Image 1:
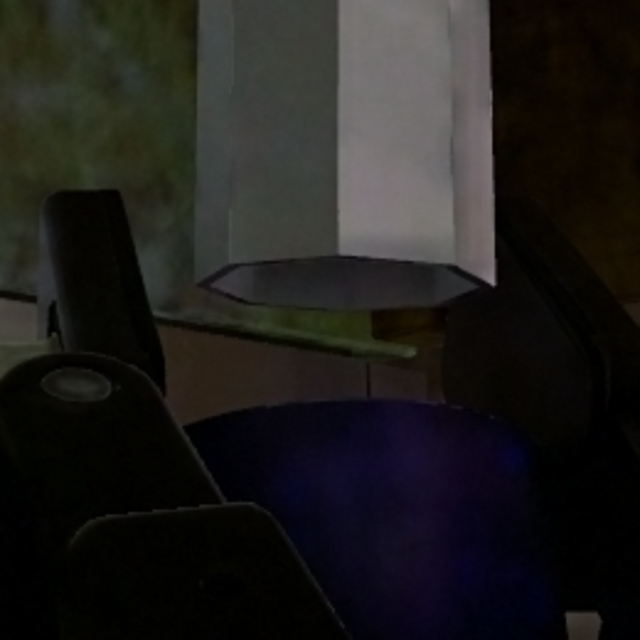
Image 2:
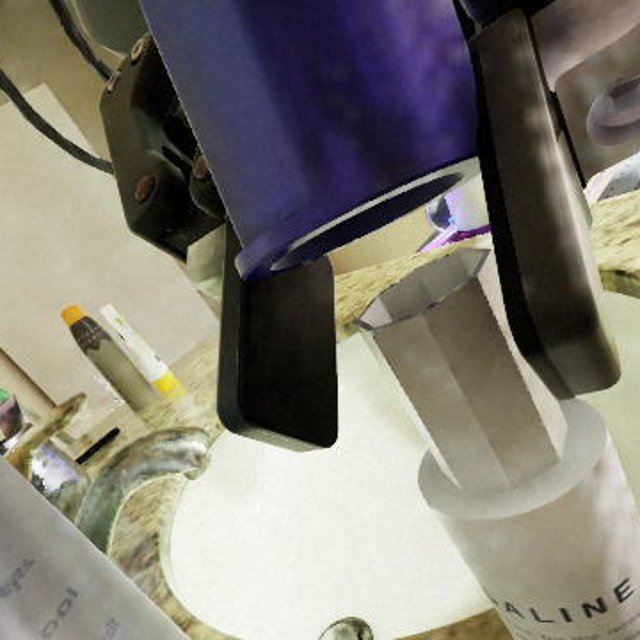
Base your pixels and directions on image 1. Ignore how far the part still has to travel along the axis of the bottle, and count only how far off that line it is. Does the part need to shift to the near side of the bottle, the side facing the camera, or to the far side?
near
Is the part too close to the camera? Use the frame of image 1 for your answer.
No.
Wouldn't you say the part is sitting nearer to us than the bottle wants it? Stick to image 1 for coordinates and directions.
No
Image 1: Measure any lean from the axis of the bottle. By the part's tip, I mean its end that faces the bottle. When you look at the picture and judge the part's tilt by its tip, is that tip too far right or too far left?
The tip is too far left.
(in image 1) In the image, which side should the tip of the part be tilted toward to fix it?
Right
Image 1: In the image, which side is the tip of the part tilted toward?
Left
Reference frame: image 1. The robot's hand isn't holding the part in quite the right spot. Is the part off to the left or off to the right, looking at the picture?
It's off to the left.
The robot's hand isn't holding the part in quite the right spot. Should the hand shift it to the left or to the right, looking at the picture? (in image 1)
It should shift it to the right.
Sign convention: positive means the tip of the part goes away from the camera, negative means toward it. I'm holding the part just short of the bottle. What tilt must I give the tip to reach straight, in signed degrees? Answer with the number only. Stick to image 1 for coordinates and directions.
-14
